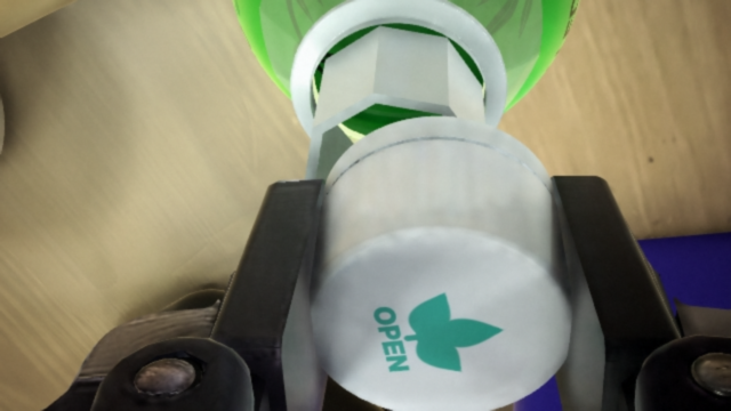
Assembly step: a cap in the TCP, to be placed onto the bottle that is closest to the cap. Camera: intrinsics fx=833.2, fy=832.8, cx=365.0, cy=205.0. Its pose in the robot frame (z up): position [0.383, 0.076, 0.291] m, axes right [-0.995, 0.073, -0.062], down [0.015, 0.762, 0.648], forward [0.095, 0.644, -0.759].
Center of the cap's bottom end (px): [437, 213]
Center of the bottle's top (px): [393, 171]
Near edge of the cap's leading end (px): [442, 114]
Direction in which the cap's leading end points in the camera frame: [0.07, -0.63, 0.77]
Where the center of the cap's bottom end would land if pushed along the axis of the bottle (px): [437, 182]
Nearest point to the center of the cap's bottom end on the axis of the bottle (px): [391, 202]

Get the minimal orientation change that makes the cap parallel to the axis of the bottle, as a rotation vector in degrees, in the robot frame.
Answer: [-1, 0, 0]

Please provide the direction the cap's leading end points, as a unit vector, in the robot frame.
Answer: [0.00, 0.02, -1.00]

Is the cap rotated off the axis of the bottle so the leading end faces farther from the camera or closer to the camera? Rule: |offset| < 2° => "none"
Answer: none

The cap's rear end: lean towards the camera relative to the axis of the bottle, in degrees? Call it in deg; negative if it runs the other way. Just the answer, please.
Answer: 1

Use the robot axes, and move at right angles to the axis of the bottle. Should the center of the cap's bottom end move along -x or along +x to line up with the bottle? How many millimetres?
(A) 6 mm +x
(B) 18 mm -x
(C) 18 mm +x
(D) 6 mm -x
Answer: A

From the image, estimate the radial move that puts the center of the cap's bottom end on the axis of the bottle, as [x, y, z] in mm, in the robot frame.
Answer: [5.8, -2.0, 0.0]

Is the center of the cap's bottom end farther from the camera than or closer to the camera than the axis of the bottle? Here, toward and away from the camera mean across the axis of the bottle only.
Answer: Farther
